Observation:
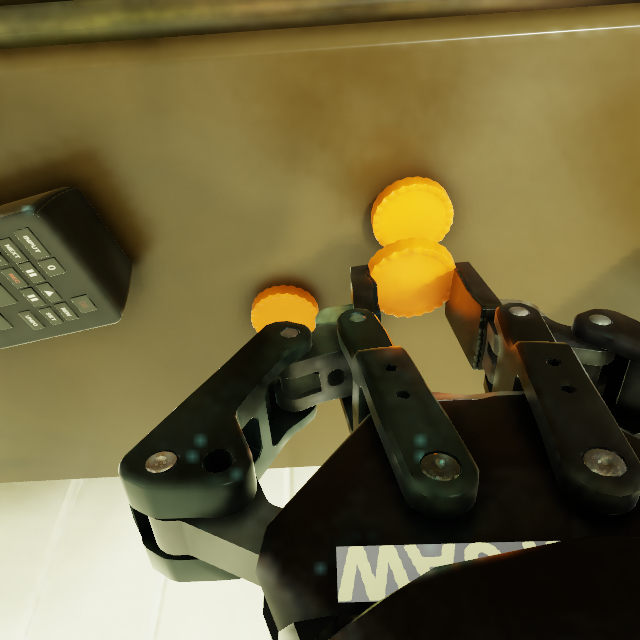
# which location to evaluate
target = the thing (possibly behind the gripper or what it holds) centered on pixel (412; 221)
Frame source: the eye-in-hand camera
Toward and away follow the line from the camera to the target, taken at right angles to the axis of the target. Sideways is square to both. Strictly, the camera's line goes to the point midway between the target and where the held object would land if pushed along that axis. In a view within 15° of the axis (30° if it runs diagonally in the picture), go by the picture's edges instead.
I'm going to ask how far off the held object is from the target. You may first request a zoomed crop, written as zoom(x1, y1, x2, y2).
zoom(330, 150, 520, 340)
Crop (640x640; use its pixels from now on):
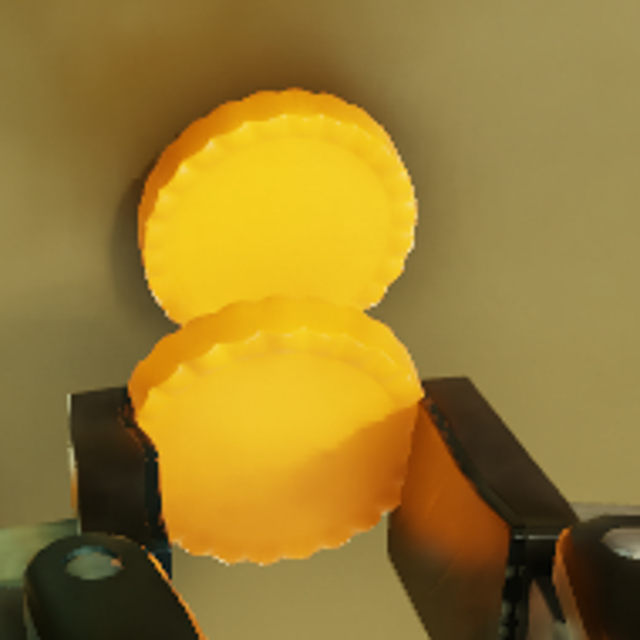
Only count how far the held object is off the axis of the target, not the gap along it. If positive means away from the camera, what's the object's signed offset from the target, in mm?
+2.2 mm
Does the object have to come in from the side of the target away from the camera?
Yes
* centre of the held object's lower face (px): [265, 416]
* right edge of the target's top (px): [416, 196]
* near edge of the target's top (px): [246, 124]
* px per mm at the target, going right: 8.8
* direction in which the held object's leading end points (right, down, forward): [0.00, -0.71, 0.70]
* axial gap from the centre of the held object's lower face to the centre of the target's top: 27.2 mm
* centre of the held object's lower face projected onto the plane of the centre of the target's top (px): [227, 275]
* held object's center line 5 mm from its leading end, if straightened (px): [273, 445]
